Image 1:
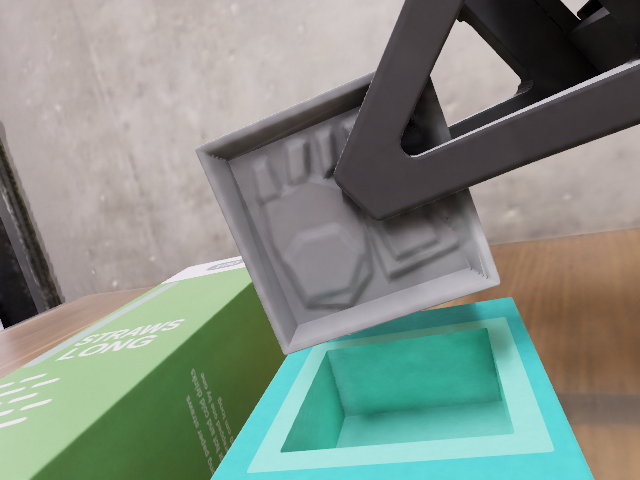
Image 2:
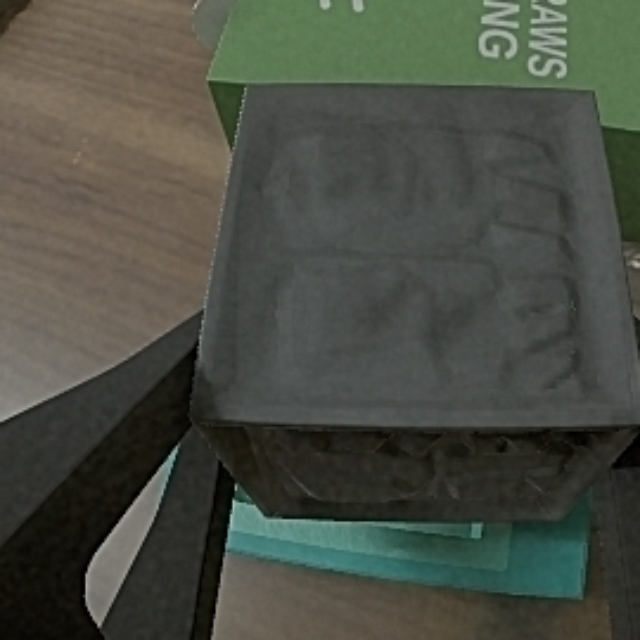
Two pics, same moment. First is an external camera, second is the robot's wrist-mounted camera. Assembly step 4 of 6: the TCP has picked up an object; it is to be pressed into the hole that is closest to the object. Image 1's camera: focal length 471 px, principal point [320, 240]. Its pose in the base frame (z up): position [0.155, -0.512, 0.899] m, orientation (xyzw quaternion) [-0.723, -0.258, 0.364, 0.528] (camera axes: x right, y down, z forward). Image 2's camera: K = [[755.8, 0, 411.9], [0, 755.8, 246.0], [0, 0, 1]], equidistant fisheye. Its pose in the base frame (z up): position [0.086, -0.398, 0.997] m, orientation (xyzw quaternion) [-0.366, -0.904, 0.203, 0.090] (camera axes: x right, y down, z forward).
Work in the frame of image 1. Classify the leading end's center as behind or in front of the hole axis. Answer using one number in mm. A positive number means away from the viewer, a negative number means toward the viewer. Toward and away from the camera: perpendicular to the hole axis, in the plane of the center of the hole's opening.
8.3
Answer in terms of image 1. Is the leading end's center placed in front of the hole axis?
no
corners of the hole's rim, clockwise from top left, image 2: [280, 277], [505, 307], [480, 539], [233, 501]
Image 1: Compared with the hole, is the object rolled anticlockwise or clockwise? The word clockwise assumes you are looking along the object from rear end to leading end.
anticlockwise
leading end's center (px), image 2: [413, 386]
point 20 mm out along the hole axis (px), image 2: [370, 379]
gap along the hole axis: 25.1 mm
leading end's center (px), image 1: [385, 287]
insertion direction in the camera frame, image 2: [-0.01, 0.43, 0.90]
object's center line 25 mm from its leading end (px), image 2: [416, 328]
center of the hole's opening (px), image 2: [374, 403]
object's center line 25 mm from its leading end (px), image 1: [354, 206]
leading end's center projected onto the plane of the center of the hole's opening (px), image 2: [412, 415]
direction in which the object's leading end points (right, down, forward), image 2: [-0.01, 0.54, 0.84]
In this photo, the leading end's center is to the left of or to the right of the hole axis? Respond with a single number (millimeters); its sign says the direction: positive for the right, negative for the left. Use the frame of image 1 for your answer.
3.1
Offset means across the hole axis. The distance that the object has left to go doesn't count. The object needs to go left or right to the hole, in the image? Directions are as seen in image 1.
Left
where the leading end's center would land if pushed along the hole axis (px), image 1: [404, 365]
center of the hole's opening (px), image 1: [397, 381]
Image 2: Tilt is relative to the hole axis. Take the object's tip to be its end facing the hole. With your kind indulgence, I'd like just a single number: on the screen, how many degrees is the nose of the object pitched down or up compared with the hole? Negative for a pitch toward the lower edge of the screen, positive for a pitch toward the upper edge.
-7.1°
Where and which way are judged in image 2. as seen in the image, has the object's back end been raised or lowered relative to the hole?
it's been raised.
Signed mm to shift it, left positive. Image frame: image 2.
8.5 mm
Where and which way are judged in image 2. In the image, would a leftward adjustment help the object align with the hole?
Yes
